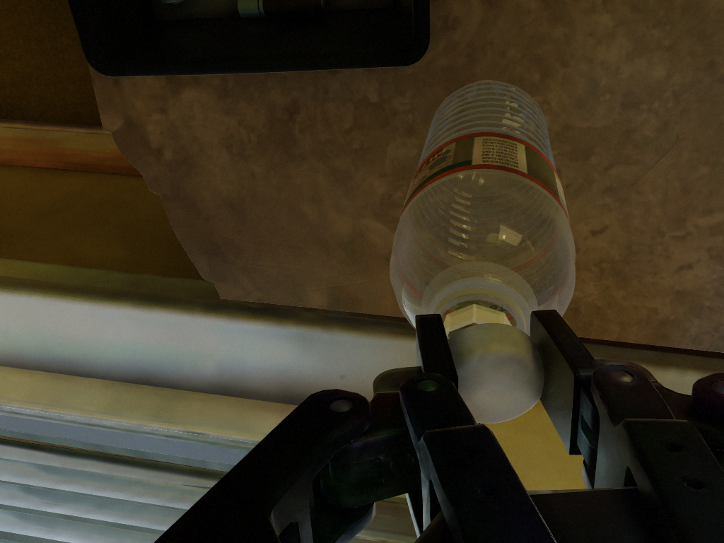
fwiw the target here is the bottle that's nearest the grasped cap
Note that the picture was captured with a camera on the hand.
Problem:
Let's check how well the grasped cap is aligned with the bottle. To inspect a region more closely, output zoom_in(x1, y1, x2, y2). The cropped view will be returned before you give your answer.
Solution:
zoom_in(380, 220, 580, 420)
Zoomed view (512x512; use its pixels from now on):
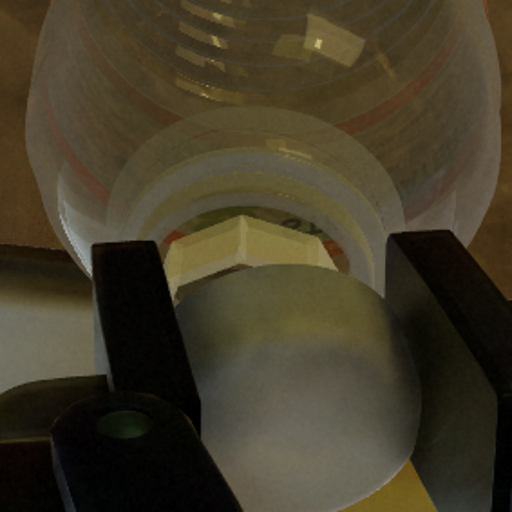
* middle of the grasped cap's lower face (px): (273, 364)
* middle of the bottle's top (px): (248, 336)
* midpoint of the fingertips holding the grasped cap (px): (267, 319)
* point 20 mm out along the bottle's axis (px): (242, 459)
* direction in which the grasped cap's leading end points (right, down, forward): [0.00, -0.54, 0.84]
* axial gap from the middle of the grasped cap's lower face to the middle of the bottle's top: 5.5 mm
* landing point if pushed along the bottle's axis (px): (274, 333)

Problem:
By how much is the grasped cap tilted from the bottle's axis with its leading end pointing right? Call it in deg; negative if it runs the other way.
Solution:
-10

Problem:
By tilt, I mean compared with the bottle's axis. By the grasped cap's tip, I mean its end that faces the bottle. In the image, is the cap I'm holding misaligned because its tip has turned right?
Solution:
No

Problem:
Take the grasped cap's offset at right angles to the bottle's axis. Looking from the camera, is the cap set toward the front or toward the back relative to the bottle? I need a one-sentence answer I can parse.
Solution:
It is set toward the front.

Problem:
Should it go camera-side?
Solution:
No.
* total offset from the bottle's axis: 2.9 mm
